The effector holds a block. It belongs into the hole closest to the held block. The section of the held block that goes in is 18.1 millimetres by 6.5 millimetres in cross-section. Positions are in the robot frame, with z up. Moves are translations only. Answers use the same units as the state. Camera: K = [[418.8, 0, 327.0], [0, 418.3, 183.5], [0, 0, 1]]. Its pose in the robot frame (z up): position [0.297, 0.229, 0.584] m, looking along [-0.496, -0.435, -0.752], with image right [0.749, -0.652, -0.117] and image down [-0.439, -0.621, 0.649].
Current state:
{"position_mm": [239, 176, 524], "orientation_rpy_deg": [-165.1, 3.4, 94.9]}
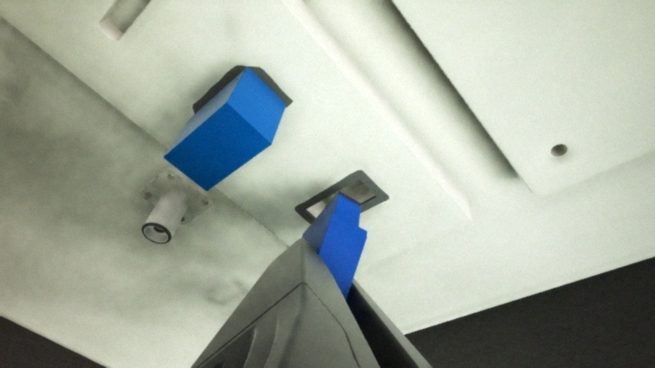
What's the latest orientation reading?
[-165.1, 3.4, 94.9]

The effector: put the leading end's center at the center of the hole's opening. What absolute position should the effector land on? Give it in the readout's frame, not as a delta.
[240, 174, 517]
